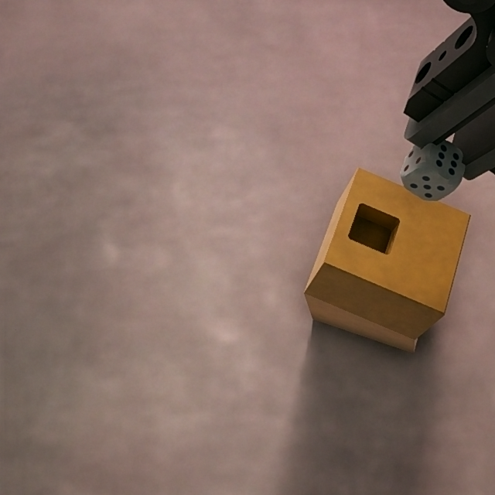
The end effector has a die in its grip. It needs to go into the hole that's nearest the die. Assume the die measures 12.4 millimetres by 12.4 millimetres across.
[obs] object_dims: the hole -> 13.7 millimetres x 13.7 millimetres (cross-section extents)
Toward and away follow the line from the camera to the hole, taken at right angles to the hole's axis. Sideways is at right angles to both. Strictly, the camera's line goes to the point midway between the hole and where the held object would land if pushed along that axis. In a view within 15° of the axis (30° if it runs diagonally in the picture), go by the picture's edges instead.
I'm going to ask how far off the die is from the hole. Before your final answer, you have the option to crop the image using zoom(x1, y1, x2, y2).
zoom(315, 120, 495, 300)
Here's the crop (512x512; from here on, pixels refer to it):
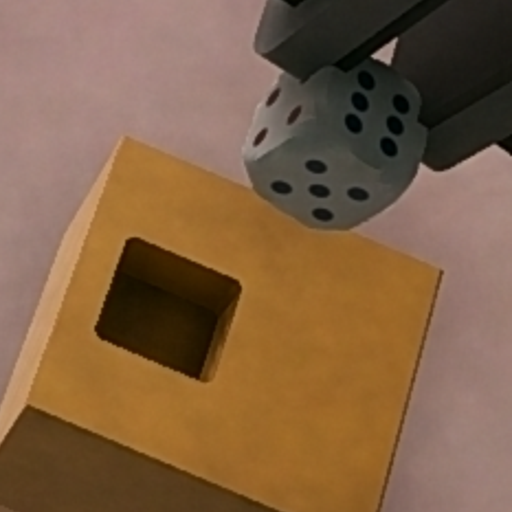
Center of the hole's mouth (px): [169, 308]
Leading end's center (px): [294, 165]
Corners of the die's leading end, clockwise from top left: [259, 83], [358, 148], [329, 247], [227, 182]
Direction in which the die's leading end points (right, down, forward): [-0.42, 0.31, 0.85]
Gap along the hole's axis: 24.9 mm
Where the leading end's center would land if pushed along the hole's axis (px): [206, 282]
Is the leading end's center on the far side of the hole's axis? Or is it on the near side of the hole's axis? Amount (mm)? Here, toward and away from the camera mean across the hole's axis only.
Far side, 5.6 mm
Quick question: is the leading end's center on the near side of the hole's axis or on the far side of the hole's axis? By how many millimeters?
Far side, 5.6 mm
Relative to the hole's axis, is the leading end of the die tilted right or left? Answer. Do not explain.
Left
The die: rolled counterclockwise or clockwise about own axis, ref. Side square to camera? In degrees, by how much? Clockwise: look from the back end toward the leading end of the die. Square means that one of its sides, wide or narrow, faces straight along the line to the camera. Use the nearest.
Counterclockwise, 32°
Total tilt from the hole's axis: 16°
